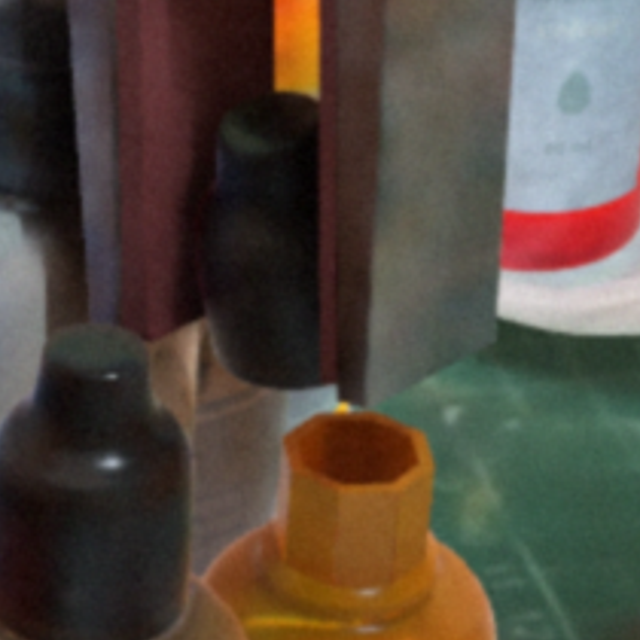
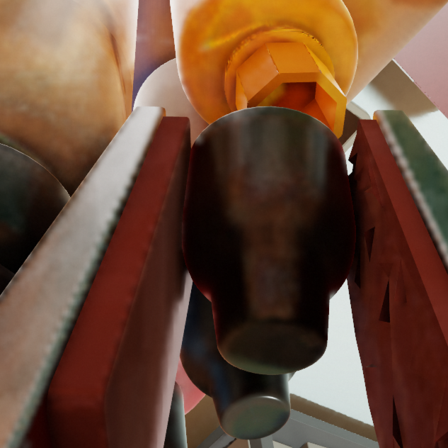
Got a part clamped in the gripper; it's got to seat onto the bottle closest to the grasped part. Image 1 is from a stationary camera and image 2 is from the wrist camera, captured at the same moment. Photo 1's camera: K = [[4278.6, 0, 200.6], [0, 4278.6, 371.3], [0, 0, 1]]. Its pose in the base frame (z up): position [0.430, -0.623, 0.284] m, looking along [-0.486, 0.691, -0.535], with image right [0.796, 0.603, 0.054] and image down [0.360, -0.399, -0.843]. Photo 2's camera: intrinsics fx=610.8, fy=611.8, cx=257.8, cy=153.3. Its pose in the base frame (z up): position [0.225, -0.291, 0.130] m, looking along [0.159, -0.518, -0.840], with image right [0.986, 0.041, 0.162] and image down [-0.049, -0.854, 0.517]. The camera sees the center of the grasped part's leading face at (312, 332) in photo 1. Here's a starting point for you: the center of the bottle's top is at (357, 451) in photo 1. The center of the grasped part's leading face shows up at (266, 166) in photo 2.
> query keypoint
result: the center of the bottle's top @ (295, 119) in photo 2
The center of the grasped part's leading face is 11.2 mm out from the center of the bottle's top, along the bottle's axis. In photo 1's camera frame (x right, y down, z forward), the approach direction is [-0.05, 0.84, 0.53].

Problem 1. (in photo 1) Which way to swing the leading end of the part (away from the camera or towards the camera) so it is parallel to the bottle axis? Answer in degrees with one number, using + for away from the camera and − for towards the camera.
-4
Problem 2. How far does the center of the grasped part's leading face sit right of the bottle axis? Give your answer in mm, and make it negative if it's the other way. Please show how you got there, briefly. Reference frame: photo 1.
Leading end at (312, 332), bottle at (357, 451)
Gap along the axis ≈ 11.2 mm
Pushed straight on, it lands at (304, 430)
Its miss has a component of 54.7 px left
Scale that way ≈ 10.31 px/mm
Offset = 54.7 / 10.31 = 5.3 mm
So: -5.3
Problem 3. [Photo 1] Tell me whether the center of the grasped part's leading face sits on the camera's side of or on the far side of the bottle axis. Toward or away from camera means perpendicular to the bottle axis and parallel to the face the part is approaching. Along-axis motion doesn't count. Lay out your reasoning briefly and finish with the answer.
Photo 1: leading end at (312, 332), bottle at (357, 451)
Photo 2: leading end at (266, 166), bottle at (295, 119)
Let g be the gap along the axis, d the offset away from photo 1's camera, and s the offset to the right in photo 1
s ≈ -5.3 mm
In photo 1 it looks 11.0 mm out along the axis: 0.84 g + 0.55 d = 11.0
In photo 2 it looks 3.8 mm out along the axis: 0.52 g - 0.85 d - 0.11 s = 3.8
Solving: g = 11.1 mm, d = 3.0 mm
So: far side
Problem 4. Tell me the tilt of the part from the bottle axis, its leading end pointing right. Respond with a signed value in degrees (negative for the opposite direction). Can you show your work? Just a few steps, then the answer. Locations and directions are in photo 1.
Leading end at (312, 332)
20 mm back along its center line: (277, 159)
If it were straight, that would be at (327, 151)
The difference has a component of 49.0 px left
At about 10.72 px/mm, that's 49.0 / 10.72 = 4.6 mm
Its back end leans asin(4.6 / 20) = 13° that way, so its leading end points right
So: 13
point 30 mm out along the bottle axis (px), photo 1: (381, 182)
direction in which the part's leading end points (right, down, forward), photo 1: [0.18, 0.80, 0.57]
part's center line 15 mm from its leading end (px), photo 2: (268, 264)
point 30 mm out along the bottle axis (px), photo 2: (361, 262)
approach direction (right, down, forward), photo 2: [-0.16, -0.52, 0.84]
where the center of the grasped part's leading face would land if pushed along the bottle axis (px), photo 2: (252, 123)
